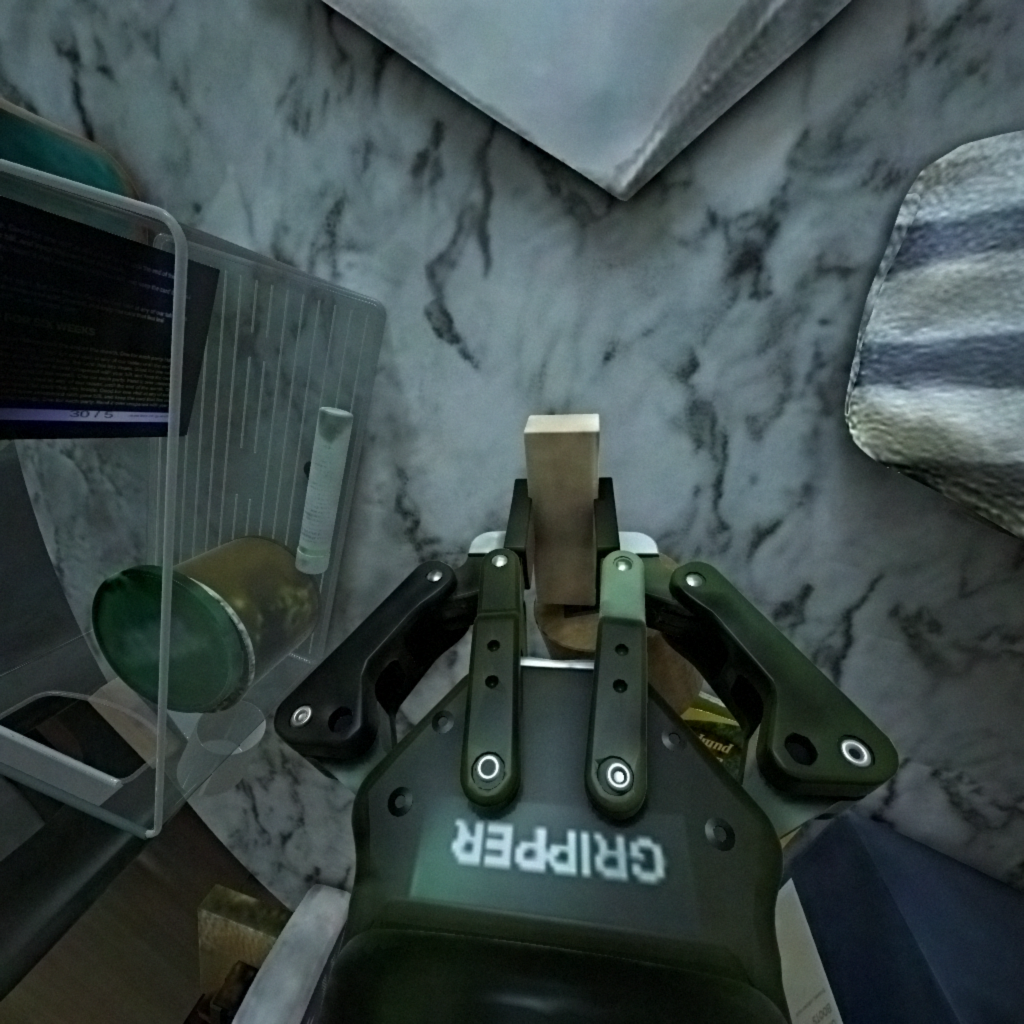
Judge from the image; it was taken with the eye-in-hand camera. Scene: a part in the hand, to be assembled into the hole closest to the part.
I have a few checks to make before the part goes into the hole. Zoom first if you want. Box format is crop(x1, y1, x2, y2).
crop(430, 400, 720, 690)
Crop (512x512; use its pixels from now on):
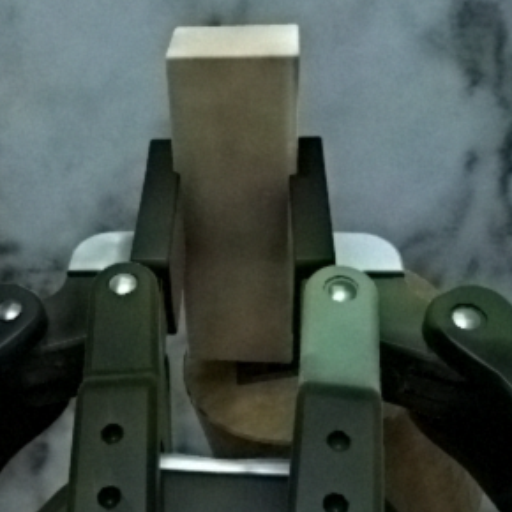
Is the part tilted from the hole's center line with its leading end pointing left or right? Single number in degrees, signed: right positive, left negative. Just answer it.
-14
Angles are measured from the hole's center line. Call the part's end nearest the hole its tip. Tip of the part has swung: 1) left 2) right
1
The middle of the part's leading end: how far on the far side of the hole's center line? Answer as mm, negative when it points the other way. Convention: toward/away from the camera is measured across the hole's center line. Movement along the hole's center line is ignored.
-0.3
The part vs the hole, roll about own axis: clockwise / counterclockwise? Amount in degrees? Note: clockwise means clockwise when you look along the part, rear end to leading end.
2° clockwise
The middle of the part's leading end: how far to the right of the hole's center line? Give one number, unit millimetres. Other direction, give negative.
-16.2
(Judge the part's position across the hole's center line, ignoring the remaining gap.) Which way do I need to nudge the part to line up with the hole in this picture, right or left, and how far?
Right, 16.2 mm
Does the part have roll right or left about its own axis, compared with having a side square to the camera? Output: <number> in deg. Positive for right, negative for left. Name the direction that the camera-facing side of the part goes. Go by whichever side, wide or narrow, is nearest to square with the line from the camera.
-4
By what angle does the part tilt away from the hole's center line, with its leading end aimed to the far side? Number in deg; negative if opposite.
6
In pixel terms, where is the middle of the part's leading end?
(241, 339)
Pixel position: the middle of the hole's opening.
(310, 337)
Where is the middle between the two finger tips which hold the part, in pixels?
(236, 173)
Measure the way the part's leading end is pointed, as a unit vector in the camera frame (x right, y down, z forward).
[0.08, 0.84, 0.54]
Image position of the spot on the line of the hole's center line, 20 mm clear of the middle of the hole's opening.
(290, 272)
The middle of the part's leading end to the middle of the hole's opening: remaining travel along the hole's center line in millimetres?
5.8 mm
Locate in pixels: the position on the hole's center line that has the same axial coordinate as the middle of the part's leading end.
(305, 319)
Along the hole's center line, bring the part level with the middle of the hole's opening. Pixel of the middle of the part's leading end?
(247, 357)
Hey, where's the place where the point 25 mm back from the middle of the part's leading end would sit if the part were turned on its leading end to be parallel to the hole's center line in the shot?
(211, 256)
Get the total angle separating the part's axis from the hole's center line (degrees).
15
